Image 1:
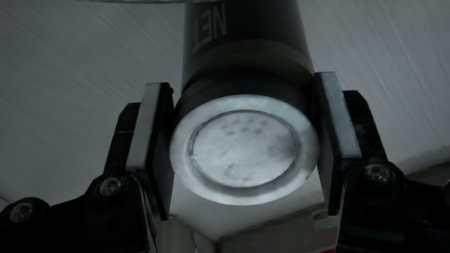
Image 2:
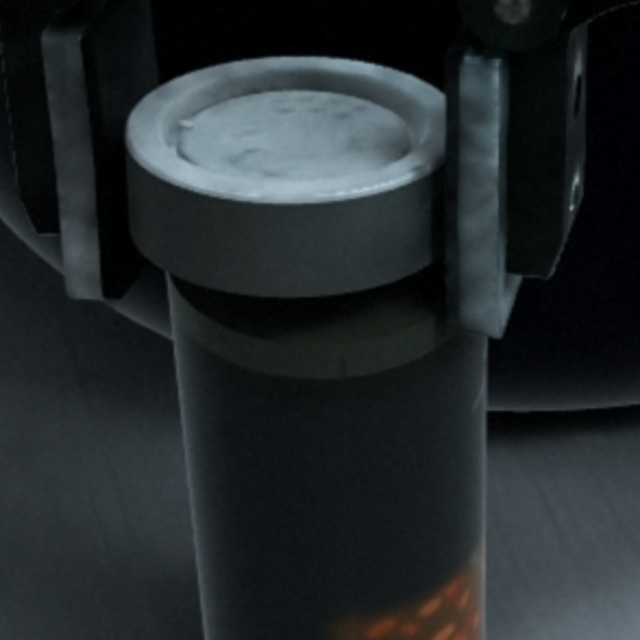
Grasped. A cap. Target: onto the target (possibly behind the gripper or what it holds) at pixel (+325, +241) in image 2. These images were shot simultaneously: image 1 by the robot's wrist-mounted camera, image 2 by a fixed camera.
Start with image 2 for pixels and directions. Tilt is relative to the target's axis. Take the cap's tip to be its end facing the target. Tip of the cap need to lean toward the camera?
No

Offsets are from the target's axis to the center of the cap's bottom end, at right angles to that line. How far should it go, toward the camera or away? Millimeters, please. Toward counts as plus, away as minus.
-2.2 mm

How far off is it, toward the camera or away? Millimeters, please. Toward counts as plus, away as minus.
+2.2 mm

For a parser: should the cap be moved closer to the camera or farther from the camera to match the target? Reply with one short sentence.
It should be moved farther from the camera.

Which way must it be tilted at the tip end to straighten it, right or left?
right

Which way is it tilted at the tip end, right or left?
left

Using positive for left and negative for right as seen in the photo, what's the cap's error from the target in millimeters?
+3.6 mm

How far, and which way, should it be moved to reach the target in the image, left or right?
3.6 mm right
